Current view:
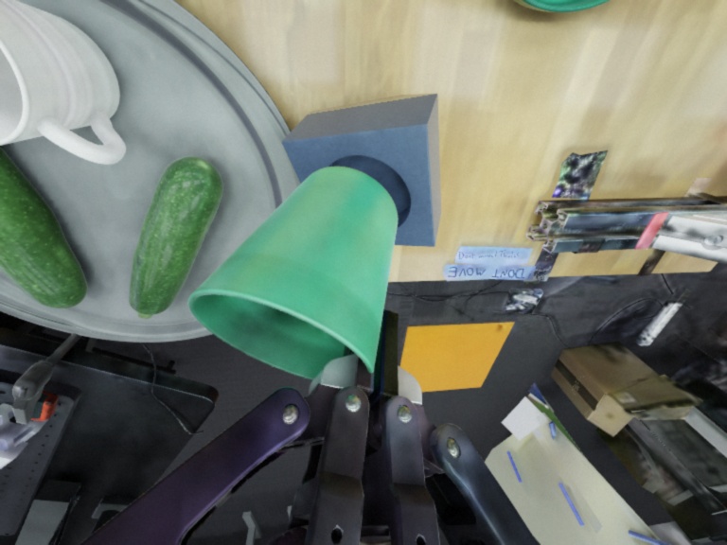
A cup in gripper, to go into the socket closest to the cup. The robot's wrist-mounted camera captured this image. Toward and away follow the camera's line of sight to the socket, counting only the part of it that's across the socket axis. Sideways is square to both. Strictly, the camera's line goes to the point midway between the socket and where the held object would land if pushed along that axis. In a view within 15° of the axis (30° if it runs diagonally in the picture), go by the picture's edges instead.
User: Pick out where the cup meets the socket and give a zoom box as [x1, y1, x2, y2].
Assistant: [110, 20, 480, 390]
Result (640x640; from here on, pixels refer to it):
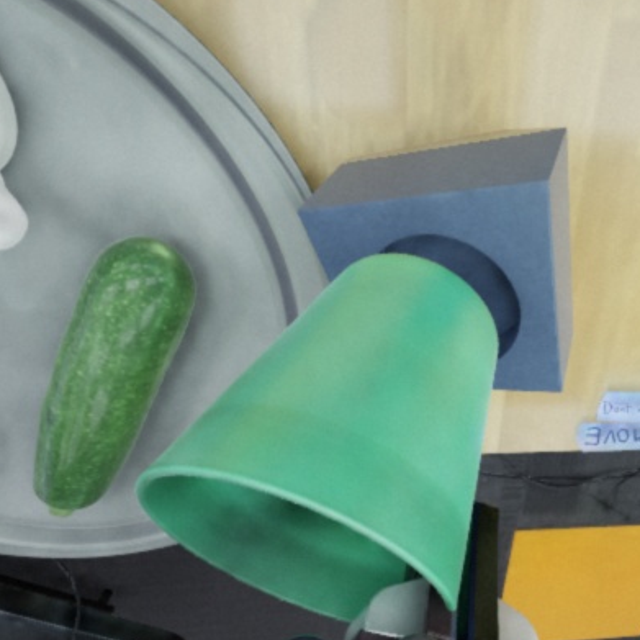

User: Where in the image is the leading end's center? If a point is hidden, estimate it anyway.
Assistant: (413, 331)

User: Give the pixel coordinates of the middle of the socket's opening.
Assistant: (440, 311)

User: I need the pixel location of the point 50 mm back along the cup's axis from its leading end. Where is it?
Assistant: (355, 449)

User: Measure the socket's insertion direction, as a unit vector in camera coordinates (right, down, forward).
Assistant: [0.29, -0.77, 0.57]

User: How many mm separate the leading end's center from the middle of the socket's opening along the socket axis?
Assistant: 28.3 mm

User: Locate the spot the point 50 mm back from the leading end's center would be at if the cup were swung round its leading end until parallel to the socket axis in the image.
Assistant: (353, 449)

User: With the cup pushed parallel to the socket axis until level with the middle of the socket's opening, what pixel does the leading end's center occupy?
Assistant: (438, 281)

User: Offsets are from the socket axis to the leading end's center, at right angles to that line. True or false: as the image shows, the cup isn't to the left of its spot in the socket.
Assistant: False

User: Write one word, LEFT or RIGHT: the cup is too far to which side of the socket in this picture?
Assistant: LEFT

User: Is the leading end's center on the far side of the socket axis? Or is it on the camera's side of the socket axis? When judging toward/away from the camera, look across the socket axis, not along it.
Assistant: camera's side

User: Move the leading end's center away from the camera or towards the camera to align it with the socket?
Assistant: away
